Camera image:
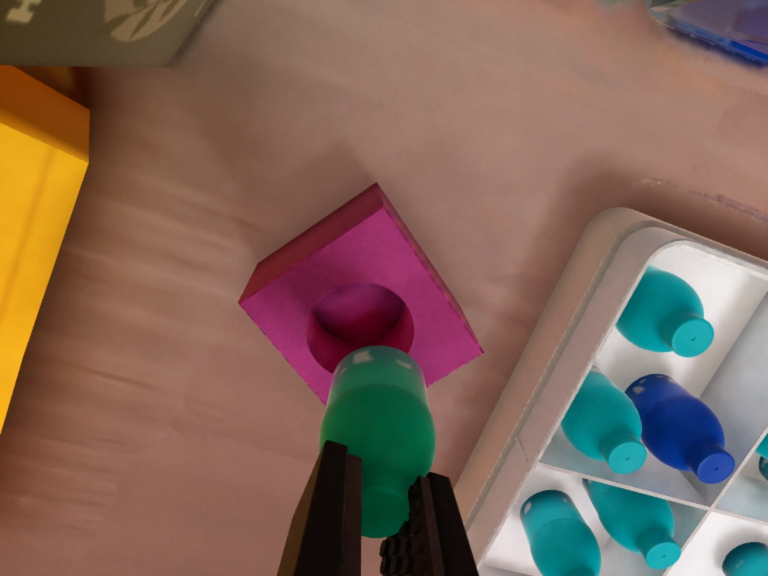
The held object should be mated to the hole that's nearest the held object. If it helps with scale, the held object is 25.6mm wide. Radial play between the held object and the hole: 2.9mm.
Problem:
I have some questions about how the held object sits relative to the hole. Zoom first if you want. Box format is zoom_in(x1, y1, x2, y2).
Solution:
zoom_in(180, 146, 610, 576)
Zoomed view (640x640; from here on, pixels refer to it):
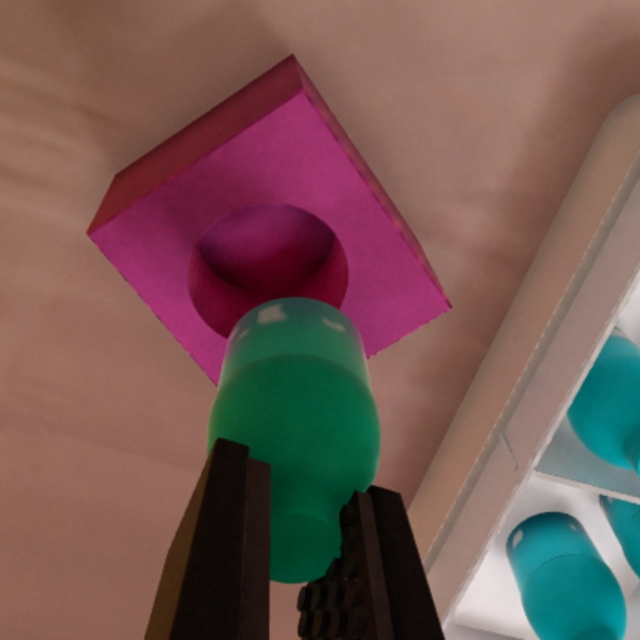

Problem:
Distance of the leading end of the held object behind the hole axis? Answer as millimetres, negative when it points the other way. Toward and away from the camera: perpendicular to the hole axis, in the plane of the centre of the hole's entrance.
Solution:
4

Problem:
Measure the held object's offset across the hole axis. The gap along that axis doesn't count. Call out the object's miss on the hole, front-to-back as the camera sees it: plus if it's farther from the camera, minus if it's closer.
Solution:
+4 mm

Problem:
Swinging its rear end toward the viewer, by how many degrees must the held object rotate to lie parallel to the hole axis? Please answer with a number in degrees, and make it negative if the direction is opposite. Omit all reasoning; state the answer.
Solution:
5

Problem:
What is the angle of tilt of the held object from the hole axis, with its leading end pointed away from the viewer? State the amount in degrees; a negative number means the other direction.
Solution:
-5

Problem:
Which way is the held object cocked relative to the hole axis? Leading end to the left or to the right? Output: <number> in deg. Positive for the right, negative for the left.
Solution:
4

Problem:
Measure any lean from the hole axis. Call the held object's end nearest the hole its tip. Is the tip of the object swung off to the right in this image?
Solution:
Yes.

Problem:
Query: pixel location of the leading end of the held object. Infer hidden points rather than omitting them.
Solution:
(295, 353)

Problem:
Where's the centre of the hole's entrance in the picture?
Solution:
(268, 278)

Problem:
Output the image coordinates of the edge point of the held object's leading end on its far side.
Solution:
(299, 407)

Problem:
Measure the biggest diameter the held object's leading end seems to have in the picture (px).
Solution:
137

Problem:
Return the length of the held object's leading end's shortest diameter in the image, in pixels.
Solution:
112

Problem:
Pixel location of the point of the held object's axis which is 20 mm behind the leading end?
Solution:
(293, 434)

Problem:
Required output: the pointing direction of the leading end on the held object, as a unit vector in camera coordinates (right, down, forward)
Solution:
[0.00, -0.44, 0.90]

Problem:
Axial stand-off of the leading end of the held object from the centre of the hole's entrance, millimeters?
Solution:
22 mm

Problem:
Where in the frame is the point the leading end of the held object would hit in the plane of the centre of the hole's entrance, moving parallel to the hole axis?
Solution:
(289, 295)
